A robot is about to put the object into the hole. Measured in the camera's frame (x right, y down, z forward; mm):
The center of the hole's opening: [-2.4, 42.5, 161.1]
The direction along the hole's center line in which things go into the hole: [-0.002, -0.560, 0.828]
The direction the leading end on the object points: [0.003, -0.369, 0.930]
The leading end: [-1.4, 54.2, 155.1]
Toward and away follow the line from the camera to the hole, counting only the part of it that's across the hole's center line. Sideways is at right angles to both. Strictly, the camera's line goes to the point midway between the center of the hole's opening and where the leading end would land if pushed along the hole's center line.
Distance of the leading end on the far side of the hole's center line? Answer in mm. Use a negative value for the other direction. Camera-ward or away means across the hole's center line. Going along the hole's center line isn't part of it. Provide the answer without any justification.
6.3

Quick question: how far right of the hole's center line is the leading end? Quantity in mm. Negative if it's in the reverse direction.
1.1

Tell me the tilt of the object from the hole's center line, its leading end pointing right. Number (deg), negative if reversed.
0

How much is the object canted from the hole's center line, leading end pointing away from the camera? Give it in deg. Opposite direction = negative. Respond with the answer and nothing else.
12
